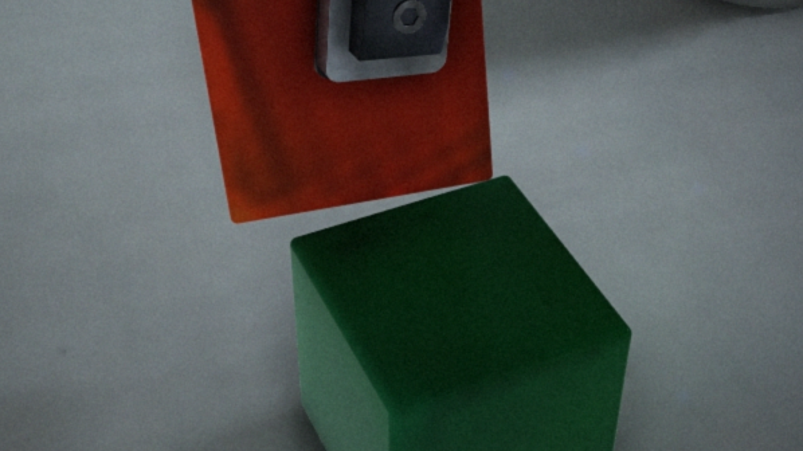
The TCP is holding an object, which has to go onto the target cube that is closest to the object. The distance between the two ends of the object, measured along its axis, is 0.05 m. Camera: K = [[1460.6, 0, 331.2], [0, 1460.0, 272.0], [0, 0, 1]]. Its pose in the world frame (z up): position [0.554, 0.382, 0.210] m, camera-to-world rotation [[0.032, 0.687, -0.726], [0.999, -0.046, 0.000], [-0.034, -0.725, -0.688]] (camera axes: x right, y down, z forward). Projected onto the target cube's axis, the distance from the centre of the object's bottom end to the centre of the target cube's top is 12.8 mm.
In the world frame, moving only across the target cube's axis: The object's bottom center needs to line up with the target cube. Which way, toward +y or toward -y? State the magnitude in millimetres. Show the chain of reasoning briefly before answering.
Move to the right ≈ 21.4 mm, along [0.06, 1.00, 0.00]
Move further from the camera ≈ -25.9 mm, along [-1.00, 0.06, 0.00]
y: 21.4 × 1.0 + -25.9 × 0.06 = 19.8 mm
=> 19.8 mm +y

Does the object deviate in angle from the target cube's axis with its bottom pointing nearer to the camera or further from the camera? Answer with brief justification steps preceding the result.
Bottom at (344,144)
10 mm back along its center line: (338,99)
If it were straight, that would be at (342,103)
The difference has a component of 5.7 px further from the camera
At about 3.12 px/mm, that's 5.7 / 3.12 = 1.8 mm
Its back end leans asin(1.8 / 10) = 10° that way, so its bottom points nearer to the camera
=> Nearer

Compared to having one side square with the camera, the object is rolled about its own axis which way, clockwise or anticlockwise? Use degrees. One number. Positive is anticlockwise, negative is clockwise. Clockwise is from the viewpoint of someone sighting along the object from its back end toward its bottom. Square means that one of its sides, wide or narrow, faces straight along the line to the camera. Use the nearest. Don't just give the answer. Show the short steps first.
Across its bottom, its midline runs from (221,165) to (465,123)
Square to the camera, that would run from (221,160) to (467,128)
So it's rolled about 5° anticlockwise
=> 5

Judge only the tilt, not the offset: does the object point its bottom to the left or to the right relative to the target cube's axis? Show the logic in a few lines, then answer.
Bottom at (344,144)
10 mm back along its center line: (338,99)
If it were straight, that would be at (342,103)
The difference has a component of 4.6 px to the left
At about 5.16 px/mm, that's 4.6 / 5.16 = 0.9 mm
Its back end leans asin(0.9 / 10) = 5° that way, so its bottom points to the right
=> Right

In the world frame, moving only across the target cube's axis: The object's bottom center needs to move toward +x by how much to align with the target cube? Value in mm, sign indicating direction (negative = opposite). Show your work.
Move to the right ≈ 21.4 mm, along [0.06, 1.00, 0.00]
Move further from the camera ≈ -25.9 mm, along [-1.00, 0.06, 0.00]
x: 21.4 × 0.06 + -25.9 × -1.0 = 27.2 mm
=> 27.2

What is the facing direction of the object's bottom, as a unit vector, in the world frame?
[0.19, 0.08, -0.98]

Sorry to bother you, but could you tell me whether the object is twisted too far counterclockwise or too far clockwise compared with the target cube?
Clockwise

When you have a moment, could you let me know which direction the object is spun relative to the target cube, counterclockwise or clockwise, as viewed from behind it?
Clockwise

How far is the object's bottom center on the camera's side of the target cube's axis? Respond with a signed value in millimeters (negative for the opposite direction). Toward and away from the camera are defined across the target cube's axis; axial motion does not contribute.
-25.9

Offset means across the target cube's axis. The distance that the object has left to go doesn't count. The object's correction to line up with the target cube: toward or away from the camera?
Toward

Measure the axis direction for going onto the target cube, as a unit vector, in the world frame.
[0.00, 0.00, -1.00]
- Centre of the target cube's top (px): (454,281)
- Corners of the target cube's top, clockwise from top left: (286,236), (508,169), (637,330), (391,413)
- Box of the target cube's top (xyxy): [286, 169, 637, 413]
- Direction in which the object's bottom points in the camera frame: [0.12, 0.84, 0.54]
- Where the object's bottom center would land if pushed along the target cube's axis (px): (346,193)
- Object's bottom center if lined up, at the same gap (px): (456,231)
